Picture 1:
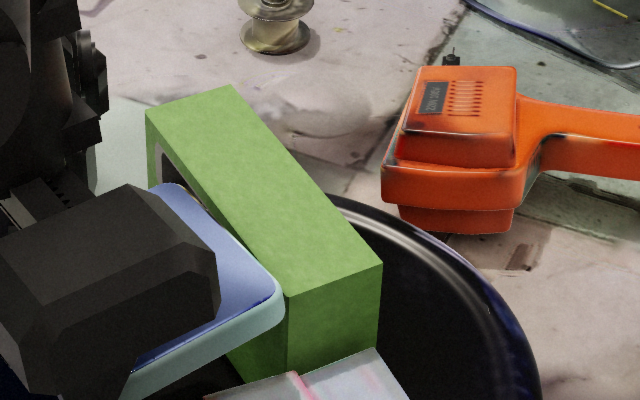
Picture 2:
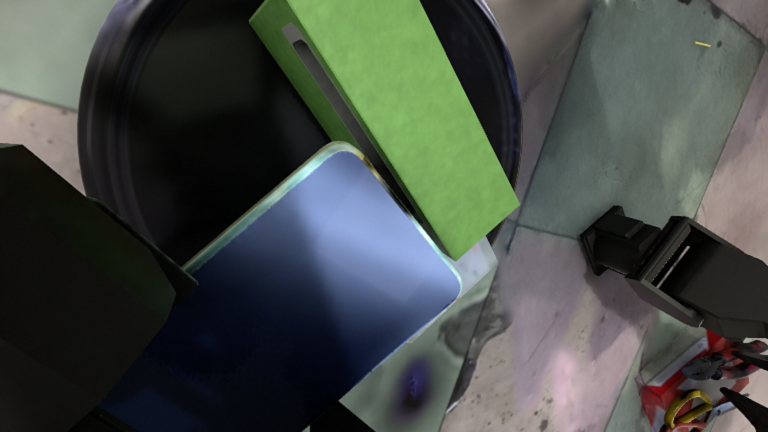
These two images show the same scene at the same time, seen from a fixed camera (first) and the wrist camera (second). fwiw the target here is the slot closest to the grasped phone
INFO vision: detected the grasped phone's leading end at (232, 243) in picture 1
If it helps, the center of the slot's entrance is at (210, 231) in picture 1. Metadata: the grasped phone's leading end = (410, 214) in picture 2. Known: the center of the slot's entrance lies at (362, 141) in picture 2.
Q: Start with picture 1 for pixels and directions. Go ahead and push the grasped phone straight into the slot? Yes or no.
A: No. Swing the grasped phone's rear end 8 degrees up in the image, pivoting on its leading end. Roll it 4 degrees clockwise, as seen from its rear end. Shift the grasped phone 6.8 mm up in the image and 34.4 mm away from the camera. Then push it straight in.
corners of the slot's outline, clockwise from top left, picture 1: (161, 148), (263, 283), (262, 321), (162, 185)
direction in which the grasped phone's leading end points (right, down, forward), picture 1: [0.83, -0.43, 0.36]
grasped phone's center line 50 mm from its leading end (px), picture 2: (313, 297)
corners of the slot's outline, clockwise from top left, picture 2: (290, 43), (302, 37), (425, 226), (405, 214)
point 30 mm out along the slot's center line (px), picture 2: (304, 187)
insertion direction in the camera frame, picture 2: [0.76, -0.63, 0.16]
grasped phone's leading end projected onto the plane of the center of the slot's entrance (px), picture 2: (420, 206)
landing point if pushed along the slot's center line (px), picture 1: (244, 239)
